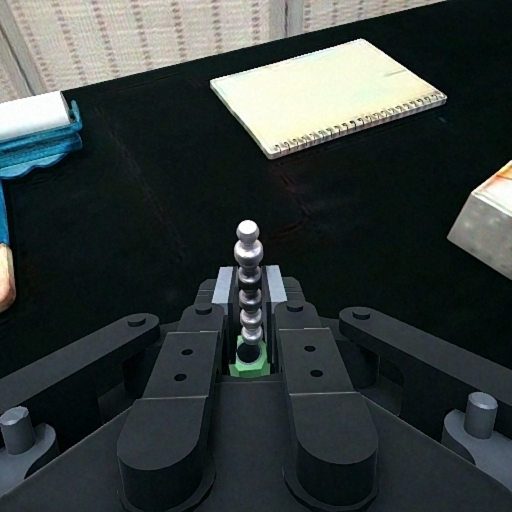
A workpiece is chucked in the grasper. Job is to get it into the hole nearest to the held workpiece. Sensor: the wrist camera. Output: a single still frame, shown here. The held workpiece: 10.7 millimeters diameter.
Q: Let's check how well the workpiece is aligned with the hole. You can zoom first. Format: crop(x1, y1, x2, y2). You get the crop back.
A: crop(220, 270, 320, 370)
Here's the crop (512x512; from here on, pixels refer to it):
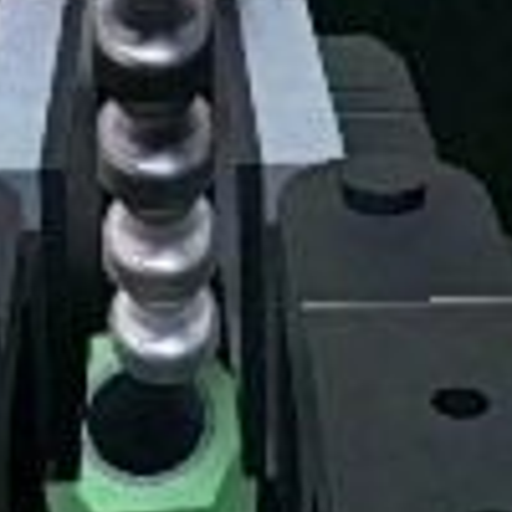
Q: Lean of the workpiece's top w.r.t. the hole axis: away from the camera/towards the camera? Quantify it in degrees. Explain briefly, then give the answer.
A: If it were straight, the workpiece would be seen about 27° from end-on
It's seen about 28° from end-on
Its top leans 28 - 27 = 1° away from the camera, so its lower end points towards the camera
Answer: away, 1 degree
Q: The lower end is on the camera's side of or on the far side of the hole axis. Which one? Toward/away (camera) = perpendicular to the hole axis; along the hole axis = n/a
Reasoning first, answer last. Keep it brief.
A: Lower end at (165, 335), hole at (145, 419)
Gap along the axis ≈ 6.8 mm
Pushed straight in, it lands at (167, 366)
Its miss has a component of 50.4 px away from the camera
Scale that way ≈ 9.38 px/mm
Offset = 50.4 / 9.38 = 5.4 mm
Answer: far side
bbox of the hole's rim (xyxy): [86, 364, 205, 476]
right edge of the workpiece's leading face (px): (220, 331)
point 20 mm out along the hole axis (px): (137, 325)
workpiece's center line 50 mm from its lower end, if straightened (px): (145, 41)
